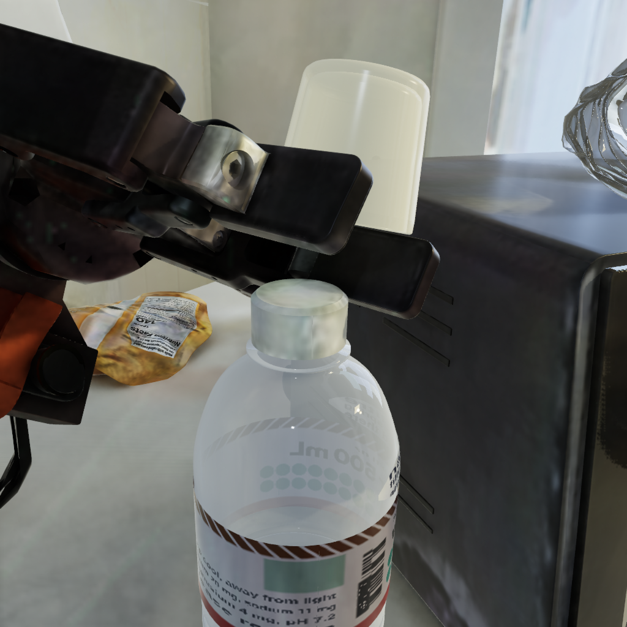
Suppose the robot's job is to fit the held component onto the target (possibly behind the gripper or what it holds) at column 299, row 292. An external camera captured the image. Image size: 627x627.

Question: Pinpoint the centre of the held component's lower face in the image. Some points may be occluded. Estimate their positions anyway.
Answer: (340, 221)

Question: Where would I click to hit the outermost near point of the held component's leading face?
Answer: (345, 223)

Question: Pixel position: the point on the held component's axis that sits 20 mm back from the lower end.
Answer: (354, 147)

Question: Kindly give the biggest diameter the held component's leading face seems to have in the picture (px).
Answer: 144

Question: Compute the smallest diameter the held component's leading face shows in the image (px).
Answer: 2

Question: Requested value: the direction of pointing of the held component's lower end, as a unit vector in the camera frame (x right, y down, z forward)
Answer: [-0.18, 0.97, 0.16]

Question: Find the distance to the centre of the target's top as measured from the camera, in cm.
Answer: 16.8 cm

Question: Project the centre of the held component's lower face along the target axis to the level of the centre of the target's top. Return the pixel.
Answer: (337, 288)

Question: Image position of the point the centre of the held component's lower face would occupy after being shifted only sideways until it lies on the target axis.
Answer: (301, 224)

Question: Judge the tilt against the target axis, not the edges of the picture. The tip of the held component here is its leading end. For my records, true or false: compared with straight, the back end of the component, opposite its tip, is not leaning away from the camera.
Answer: False

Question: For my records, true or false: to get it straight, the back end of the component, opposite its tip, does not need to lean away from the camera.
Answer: True

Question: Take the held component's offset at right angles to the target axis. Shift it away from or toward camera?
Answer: Toward

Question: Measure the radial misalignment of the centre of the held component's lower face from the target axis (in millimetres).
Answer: 11.4
